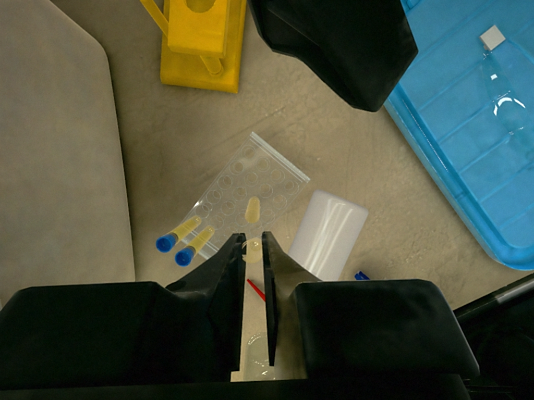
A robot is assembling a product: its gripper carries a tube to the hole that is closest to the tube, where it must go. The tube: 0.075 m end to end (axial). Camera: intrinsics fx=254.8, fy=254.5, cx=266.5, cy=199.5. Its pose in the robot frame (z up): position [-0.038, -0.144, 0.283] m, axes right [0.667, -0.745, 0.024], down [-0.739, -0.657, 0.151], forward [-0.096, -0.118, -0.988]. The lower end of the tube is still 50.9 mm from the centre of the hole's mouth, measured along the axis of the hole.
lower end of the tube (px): (256, 244)
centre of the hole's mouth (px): (256, 230)
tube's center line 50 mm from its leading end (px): (253, 248)
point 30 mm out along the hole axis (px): (255, 239)
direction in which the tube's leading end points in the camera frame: [-0.01, 0.13, 0.99]
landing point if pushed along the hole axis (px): (256, 228)
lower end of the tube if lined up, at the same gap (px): (255, 247)

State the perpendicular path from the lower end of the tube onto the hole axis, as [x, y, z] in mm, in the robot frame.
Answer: [-2.2, -1.2, 0.0]

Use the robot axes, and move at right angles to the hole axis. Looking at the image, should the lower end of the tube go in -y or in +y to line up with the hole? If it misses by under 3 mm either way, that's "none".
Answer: none

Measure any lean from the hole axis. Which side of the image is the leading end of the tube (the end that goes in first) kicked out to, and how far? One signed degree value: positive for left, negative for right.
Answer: -1.6°

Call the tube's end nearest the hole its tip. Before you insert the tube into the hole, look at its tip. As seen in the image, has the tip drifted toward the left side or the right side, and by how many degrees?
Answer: The right side, 1.6 degrees

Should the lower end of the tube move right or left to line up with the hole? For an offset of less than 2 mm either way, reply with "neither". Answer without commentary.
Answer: neither

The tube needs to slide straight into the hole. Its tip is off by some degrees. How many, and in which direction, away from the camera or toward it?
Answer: 15.8 degrees, away from the camera.

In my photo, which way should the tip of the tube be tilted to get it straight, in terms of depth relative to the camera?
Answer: Toward the camera

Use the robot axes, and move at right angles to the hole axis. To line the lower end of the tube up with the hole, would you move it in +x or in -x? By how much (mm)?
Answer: -x, 2.2 mm

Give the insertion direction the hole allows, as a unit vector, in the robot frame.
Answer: [0.00, 0.00, -1.00]

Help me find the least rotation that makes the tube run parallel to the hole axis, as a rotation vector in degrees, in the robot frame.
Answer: [11, -11, 0]
